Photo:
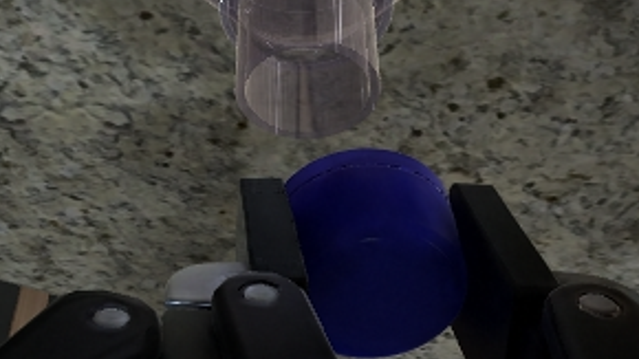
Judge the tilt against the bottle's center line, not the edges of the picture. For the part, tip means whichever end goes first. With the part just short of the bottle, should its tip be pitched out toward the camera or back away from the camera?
Out toward the camera
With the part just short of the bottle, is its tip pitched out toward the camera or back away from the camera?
Back away from the camera
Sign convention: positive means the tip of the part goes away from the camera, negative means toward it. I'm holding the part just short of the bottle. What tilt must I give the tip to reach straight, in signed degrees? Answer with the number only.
-12
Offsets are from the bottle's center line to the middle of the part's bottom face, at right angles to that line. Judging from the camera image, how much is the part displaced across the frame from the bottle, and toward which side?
8 mm toward the right
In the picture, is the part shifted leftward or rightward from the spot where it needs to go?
It's shifted rightward.
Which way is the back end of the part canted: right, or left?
It's canted right.
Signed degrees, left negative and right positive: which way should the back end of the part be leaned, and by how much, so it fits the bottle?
-5°
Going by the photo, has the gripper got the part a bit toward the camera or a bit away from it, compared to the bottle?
A bit away from the camera, 10 mm.
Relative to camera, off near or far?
Far
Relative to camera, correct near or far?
Near
